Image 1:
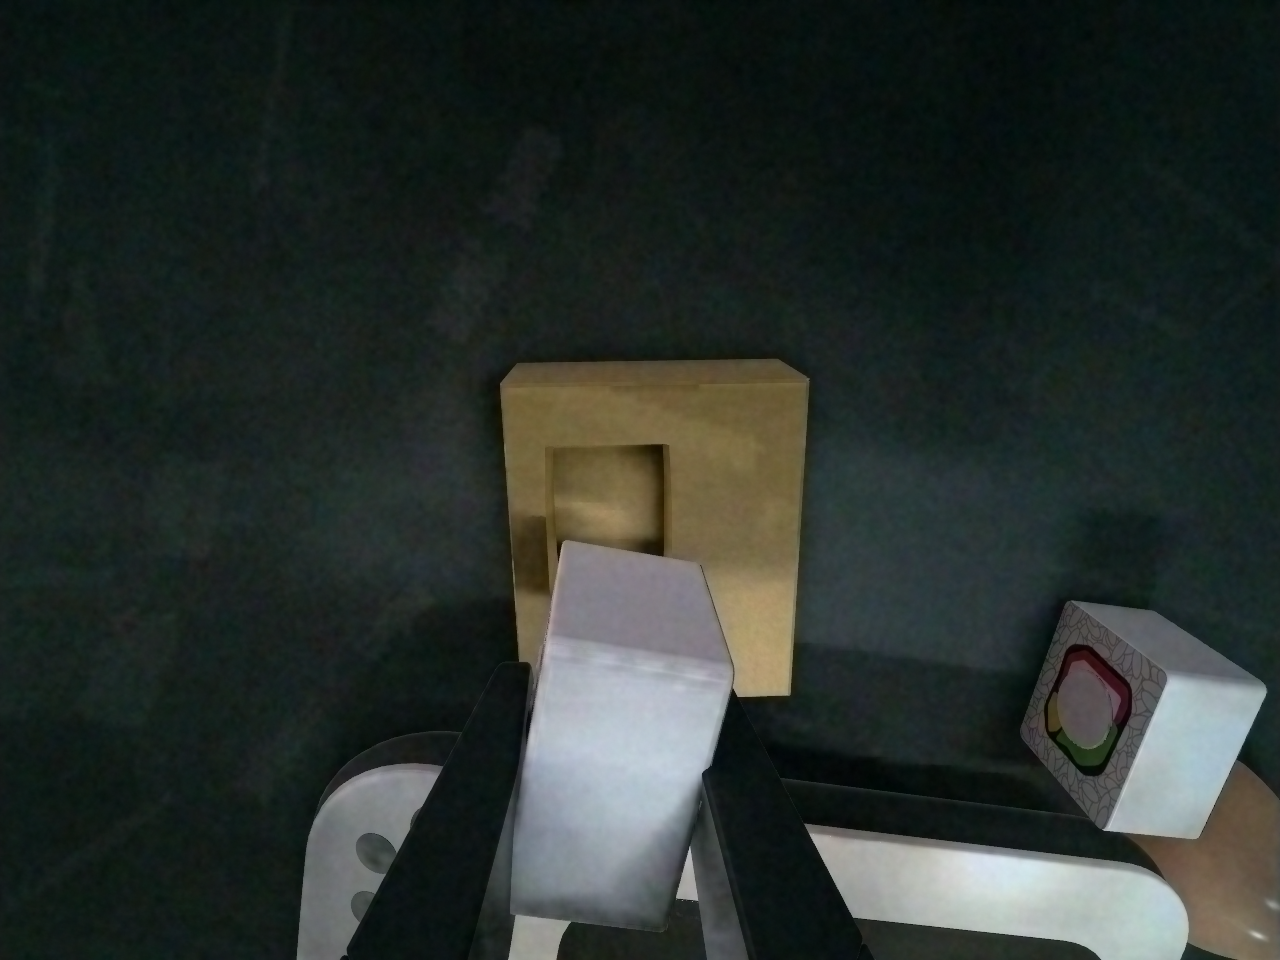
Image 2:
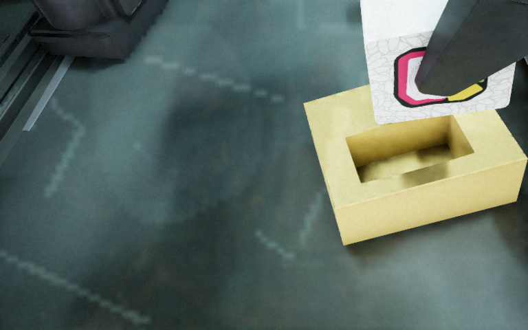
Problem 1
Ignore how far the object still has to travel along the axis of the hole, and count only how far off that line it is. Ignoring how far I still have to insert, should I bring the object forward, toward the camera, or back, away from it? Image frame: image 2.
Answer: I should bring it forward.
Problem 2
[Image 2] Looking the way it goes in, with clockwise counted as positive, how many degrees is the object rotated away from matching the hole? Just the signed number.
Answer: +12
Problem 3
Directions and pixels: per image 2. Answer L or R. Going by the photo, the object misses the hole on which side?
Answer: R
